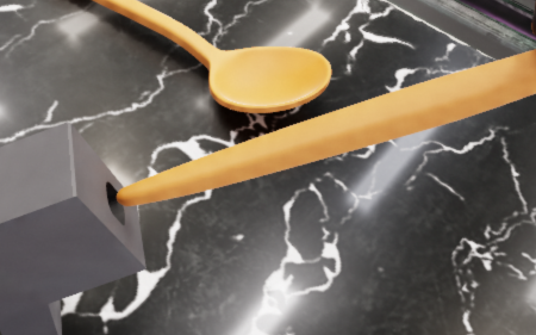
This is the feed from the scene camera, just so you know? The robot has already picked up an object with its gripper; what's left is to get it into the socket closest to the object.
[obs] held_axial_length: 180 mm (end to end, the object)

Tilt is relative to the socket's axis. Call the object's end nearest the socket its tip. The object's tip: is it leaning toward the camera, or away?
toward
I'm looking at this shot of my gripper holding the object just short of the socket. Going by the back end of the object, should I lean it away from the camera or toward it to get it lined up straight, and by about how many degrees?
Toward the camera, 2.2°
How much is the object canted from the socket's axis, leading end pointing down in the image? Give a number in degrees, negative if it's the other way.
-2.7
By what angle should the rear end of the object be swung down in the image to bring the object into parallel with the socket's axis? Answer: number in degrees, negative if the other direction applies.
-2.7
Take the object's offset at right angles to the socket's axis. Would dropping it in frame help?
Yes
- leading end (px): [117, 199]
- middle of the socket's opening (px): [116, 203]
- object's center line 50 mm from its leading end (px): [334, 132]
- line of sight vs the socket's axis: 72.4°
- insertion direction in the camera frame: [-0.94, 0.33, 0.07]
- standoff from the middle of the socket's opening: 0.9 mm
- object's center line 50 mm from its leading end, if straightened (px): [331, 122]
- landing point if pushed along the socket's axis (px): [113, 201]
